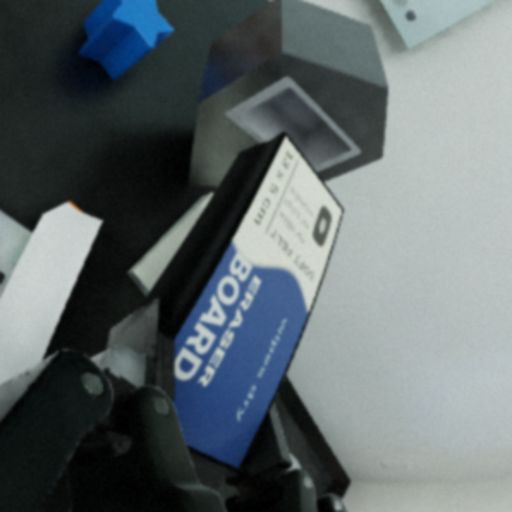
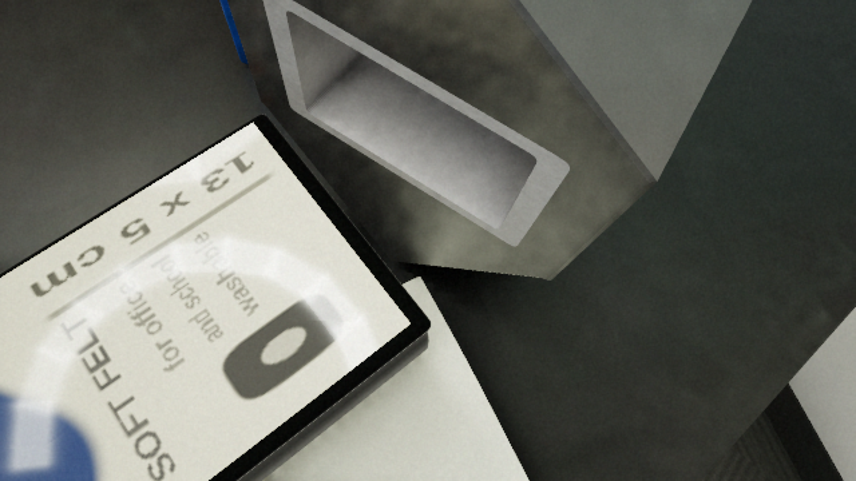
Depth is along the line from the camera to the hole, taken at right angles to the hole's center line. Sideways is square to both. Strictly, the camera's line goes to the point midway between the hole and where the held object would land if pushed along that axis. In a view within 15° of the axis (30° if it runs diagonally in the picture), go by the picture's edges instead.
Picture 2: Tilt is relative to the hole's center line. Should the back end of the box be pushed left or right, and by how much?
Right, 17°
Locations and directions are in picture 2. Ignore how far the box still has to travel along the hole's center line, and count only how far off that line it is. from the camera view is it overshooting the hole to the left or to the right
to the right
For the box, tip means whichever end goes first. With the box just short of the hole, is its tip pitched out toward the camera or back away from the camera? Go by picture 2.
Out toward the camera
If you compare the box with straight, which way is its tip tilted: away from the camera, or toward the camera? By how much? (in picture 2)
Toward the camera, 11 degrees
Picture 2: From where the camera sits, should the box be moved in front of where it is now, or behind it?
in front
